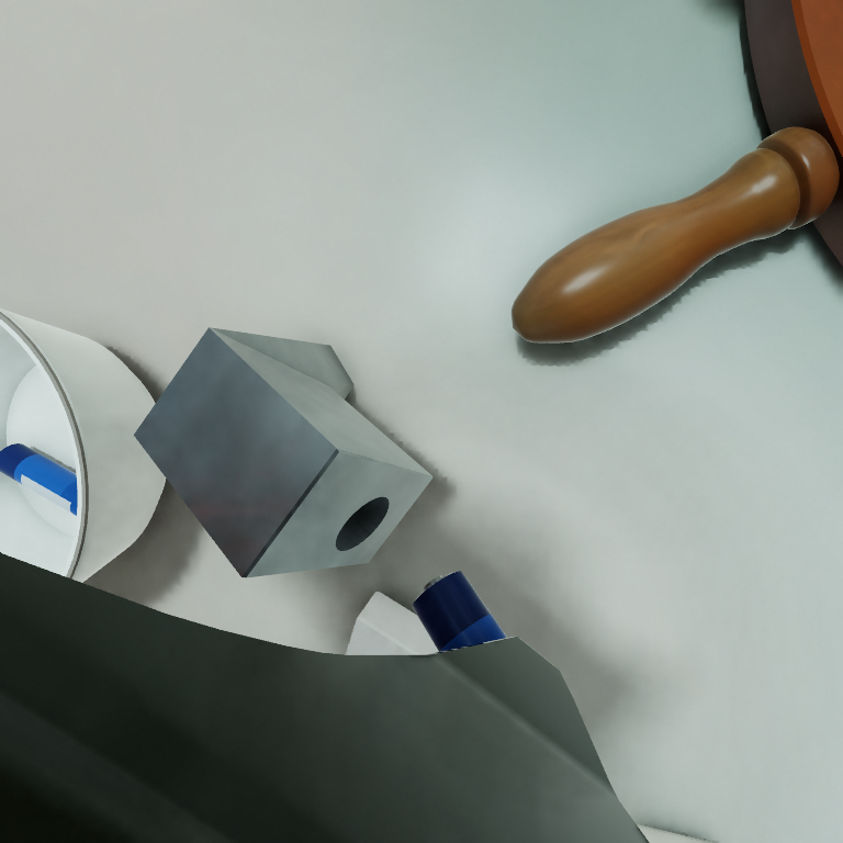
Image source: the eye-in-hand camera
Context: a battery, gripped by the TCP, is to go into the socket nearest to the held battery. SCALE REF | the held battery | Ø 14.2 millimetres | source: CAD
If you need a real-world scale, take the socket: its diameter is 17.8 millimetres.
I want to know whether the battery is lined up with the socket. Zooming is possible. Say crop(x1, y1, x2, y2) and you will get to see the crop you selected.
crop(290, 450, 540, 700)
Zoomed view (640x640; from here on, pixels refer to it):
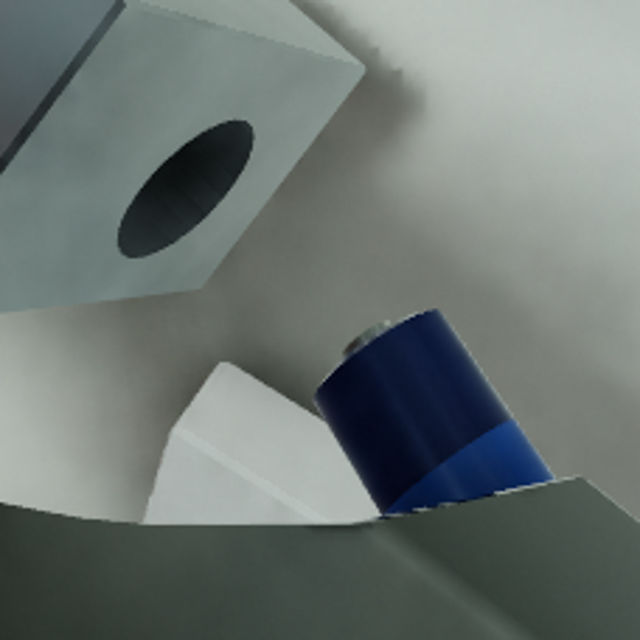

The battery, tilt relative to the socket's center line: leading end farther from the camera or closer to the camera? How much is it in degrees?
0°

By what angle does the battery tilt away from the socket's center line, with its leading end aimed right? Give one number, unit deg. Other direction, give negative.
12

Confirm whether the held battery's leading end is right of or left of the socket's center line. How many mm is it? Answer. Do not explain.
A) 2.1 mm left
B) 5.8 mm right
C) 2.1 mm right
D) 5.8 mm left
C

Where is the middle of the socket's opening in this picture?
[188, 189]

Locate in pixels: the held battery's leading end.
[366, 337]

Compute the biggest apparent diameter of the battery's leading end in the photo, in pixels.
131 px

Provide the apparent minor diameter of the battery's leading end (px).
28 px

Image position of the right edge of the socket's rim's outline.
[251, 125]

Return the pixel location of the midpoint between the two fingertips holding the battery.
[470, 545]

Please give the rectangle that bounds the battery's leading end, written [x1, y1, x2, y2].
[311, 298, 419, 377]

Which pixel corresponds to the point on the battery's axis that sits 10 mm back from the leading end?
[428, 434]

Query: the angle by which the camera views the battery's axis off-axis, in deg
78°

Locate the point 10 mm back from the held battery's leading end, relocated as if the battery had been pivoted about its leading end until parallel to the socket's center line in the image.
[446, 418]

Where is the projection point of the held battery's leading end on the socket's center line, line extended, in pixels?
[350, 355]

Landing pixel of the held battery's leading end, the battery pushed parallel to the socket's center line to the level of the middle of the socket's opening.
[203, 174]
